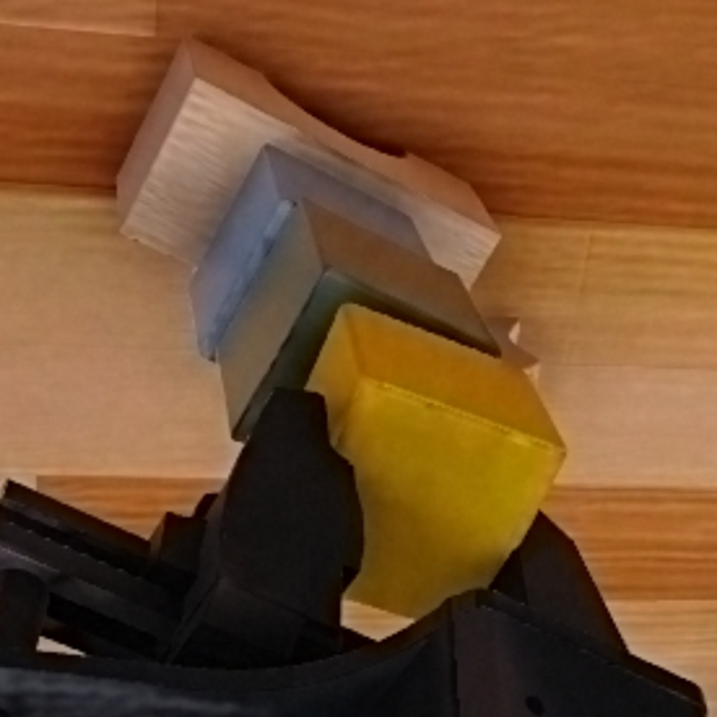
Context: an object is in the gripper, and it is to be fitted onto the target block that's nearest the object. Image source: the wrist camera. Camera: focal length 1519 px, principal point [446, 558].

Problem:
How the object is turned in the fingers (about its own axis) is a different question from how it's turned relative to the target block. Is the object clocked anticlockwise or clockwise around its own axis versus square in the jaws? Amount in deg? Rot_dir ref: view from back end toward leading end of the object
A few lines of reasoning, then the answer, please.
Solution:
Across its leading end, its midline runs from [301, 390] to [482, 455]
Square in the fingers, that would run from [307, 379] to [476, 464]
So it's rolled about 7° anticlockwise
So: Anticlockwise, 7°
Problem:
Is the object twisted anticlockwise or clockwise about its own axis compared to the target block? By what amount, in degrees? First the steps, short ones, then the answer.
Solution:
Across its leading end, its midline runs from [301, 390] to [482, 455]
Matched to the target block, that would run from [306, 381] to [477, 463]
So it's rolled about 6° anticlockwise
So: Anticlockwise, 6°
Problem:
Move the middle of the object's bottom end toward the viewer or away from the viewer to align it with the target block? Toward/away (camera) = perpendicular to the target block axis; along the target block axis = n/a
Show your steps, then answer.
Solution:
Leading end at [393, 423], target block at [367, 396]
Gap along the axis ≈ 4.5 mm
Pushed straight on, it lands at [388, 408]
Its miss has a component of 19.3 px away from the viewer
Scale that way ≈ 6.14 px/mm
Offset = 19.3 / 6.14 = 3.1 mm
So: Toward
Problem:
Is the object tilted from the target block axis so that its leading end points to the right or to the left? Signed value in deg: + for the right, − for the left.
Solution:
+2
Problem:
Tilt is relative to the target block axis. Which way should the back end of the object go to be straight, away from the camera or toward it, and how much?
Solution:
Away from the camera, 5 degrees.
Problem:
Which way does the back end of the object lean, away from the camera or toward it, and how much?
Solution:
Toward the camera, 5 degrees.
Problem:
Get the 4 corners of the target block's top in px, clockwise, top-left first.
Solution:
[325, 264], [507, 352], [405, 513], [226, 439]
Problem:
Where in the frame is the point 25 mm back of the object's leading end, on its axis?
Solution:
[418, 501]
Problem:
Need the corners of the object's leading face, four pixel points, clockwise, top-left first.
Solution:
[342, 296], [525, 367], [440, 538], [263, 479]
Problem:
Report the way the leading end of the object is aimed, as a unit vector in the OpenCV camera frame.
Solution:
[-0.15, -0.48, 0.86]
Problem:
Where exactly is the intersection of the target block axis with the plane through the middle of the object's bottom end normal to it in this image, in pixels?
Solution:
[372, 410]
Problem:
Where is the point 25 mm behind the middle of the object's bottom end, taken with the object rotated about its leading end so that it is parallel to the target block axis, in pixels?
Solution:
[427, 512]
